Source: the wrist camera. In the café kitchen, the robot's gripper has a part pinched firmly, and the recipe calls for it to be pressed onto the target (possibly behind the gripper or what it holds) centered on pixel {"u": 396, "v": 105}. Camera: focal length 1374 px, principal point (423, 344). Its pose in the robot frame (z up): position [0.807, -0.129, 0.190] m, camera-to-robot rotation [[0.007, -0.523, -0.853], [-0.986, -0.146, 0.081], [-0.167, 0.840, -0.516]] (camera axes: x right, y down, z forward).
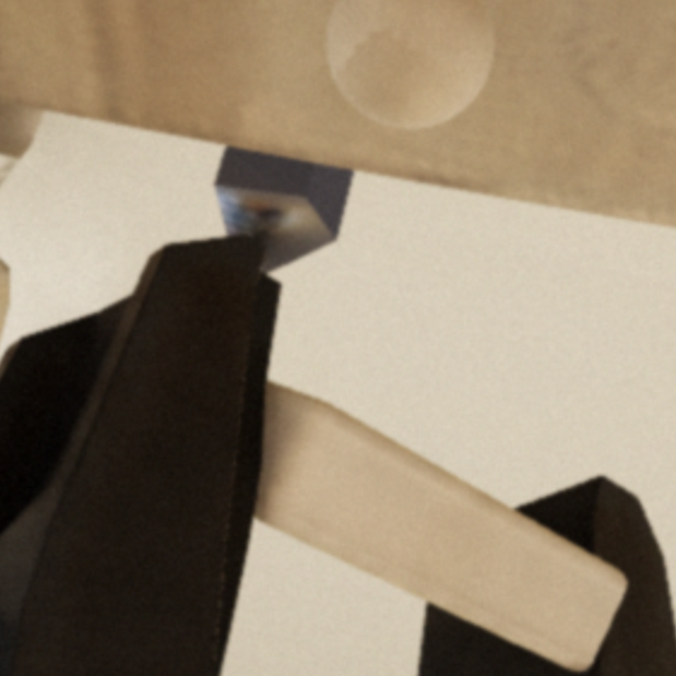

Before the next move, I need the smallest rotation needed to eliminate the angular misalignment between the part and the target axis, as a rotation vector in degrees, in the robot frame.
[17, 20, 0]

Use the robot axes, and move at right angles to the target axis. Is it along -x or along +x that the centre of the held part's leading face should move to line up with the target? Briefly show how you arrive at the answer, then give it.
Move right ≈ -3.1 mm, along [-0.15, -0.99, 0.00]
Move farther from the camera ≈ 1.5 mm, along [-0.99, 0.15, 0.00]
x: -3.1 × -0.15 + 1.5 × -0.99 = -1.0 mm
Answer: -x

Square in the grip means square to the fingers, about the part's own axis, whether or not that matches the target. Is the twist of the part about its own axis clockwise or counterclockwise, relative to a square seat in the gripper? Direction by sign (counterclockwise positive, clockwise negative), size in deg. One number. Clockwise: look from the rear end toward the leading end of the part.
-2

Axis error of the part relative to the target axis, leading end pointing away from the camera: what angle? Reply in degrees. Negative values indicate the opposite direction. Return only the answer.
-23

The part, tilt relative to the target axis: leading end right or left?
right

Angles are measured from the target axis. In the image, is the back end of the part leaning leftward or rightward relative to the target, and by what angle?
Leftward, 14°

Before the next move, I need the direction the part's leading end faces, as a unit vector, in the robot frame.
[0.34, -0.29, -0.89]

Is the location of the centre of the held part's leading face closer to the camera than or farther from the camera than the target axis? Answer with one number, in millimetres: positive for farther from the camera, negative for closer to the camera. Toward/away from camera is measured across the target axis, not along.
-1.5

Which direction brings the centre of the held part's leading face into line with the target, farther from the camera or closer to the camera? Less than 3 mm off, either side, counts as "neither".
neither
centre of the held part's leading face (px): (349, 439)
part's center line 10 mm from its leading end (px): (303, 531)
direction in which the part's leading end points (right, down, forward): [0.44, -0.89, 0.15]
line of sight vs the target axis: 50°
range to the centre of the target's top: 16.2 cm

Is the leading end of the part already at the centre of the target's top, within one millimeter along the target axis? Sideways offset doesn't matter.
no
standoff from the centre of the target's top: 44.2 mm
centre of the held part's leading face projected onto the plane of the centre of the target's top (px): (424, 103)
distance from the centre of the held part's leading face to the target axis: 3.4 mm
